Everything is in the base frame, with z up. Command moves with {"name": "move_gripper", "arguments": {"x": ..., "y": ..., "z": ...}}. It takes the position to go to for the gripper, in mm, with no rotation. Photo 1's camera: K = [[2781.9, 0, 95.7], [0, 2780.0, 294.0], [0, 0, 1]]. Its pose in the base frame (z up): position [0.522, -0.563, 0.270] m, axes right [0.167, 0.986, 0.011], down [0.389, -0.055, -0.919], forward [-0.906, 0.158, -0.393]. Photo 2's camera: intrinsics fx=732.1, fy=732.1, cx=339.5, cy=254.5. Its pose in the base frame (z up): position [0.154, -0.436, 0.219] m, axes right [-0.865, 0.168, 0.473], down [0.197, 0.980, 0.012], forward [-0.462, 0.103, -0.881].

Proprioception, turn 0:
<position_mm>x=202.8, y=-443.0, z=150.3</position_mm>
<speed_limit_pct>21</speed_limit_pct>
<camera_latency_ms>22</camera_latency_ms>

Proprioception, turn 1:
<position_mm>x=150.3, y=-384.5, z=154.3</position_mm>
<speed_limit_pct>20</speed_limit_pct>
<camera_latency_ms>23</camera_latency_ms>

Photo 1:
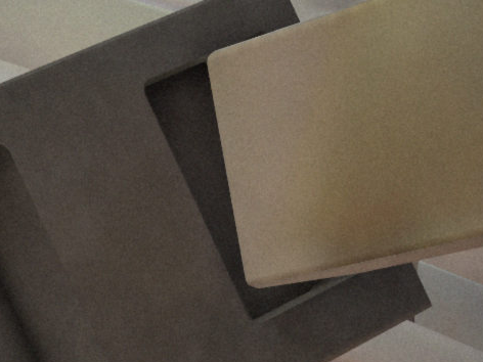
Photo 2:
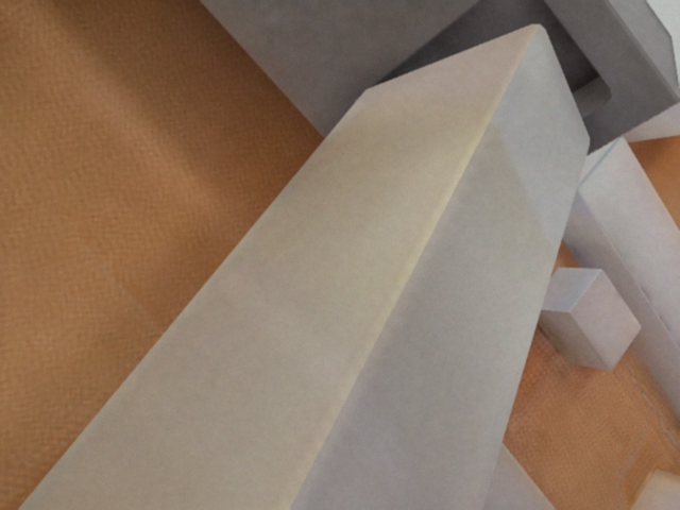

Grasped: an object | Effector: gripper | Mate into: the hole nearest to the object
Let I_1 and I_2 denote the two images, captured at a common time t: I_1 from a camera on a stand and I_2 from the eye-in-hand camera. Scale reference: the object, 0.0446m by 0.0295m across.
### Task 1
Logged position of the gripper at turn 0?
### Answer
x=202.8, y=-443.0, z=150.3
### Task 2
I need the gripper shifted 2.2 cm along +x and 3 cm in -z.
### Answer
{"name": "move_gripper", "arguments": {"x": 172.3, "y": -384.5, "z": 124.3}}
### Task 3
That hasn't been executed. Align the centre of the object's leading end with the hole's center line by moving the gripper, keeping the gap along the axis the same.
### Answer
{"name": "move_gripper", "arguments": {"x": 150.8, "y": -385.2, "z": 154.2}}
